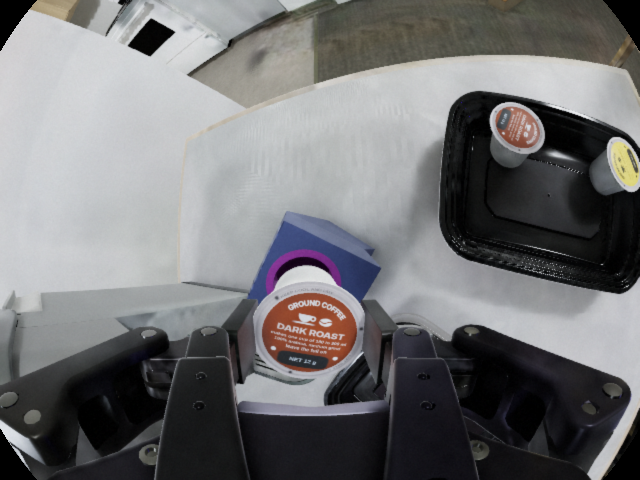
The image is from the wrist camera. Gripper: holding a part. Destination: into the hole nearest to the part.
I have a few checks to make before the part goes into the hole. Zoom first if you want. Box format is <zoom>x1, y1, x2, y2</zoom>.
<zoom>210, 170, 410, 370</zoom>
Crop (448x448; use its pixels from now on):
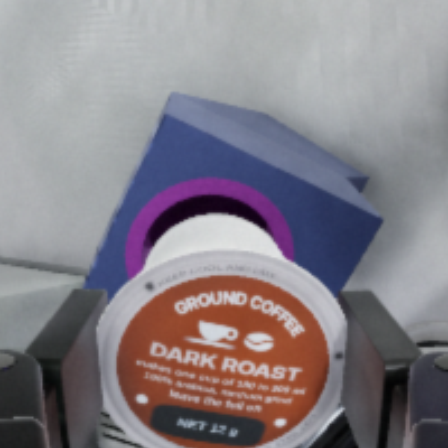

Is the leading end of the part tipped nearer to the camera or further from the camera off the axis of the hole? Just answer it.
further

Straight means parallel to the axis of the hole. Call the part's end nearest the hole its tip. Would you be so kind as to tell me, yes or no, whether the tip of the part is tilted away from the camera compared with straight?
Yes

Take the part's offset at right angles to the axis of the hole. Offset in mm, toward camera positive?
6.1 mm

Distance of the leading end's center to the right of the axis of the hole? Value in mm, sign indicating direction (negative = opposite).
1.0

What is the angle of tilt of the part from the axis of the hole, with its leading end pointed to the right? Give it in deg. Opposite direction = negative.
0

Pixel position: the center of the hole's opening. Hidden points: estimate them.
(209,259)

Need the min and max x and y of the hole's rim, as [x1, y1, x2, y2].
[141, 194, 277, 318]

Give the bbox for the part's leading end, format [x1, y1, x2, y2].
[144, 212, 285, 341]

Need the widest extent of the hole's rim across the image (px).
136

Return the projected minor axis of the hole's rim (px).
123

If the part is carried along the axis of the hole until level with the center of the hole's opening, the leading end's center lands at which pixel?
(211,241)

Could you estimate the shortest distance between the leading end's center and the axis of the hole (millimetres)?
6.2
